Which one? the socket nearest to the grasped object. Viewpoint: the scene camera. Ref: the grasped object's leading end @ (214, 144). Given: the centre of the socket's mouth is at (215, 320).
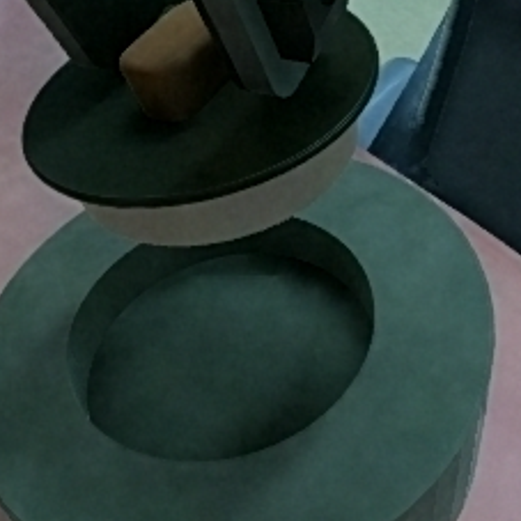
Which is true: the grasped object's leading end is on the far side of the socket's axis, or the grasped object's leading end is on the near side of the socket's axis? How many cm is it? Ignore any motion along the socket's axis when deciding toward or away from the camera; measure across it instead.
far side, 0.83 cm
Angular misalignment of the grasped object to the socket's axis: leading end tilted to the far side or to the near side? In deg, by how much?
near side, 1°
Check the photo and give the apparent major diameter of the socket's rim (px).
317 px
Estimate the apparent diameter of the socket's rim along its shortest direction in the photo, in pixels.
239 px
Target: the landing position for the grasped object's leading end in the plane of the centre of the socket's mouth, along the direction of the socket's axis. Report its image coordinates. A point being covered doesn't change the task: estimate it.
(252, 276)
